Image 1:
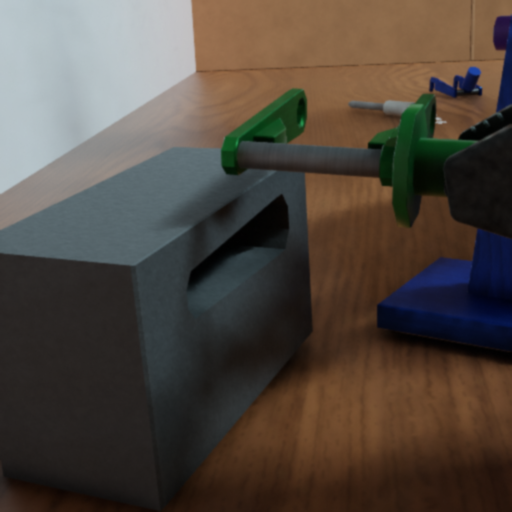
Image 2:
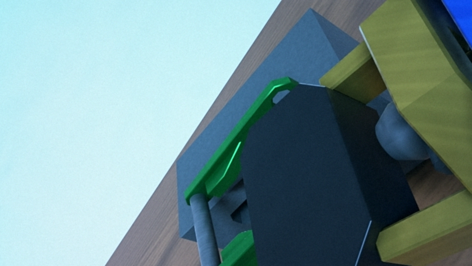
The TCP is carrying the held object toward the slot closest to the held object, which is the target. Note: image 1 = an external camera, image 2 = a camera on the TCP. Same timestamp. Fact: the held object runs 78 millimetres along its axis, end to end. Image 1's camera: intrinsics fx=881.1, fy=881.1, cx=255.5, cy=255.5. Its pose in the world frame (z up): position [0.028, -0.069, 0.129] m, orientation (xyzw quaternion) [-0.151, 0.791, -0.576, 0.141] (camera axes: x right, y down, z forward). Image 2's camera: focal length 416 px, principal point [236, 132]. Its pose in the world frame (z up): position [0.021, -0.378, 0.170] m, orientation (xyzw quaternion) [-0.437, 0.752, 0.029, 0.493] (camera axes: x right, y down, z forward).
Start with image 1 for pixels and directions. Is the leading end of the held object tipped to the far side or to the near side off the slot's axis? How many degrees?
near side, 5°
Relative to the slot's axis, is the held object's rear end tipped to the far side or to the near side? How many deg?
far side, 5°
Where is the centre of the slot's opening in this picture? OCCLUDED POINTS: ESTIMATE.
[244, 253]
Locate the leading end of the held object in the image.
[262, 130]
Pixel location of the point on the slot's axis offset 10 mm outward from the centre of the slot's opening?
[275, 256]
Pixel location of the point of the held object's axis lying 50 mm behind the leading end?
[436, 140]
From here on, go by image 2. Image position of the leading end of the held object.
[237, 144]
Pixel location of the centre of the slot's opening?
[286, 179]
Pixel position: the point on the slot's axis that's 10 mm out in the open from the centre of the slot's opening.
[291, 197]
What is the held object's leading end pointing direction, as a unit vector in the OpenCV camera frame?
[-0.22, -0.65, 0.73]
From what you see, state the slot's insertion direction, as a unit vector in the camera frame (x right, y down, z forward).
[-0.13, -0.69, 0.72]
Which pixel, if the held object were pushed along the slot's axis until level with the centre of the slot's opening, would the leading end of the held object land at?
[235, 137]
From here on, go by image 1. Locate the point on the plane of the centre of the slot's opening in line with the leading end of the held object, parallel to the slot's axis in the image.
[249, 129]
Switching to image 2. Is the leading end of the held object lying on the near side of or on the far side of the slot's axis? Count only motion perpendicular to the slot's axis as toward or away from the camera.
near side
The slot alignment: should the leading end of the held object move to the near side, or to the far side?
far side
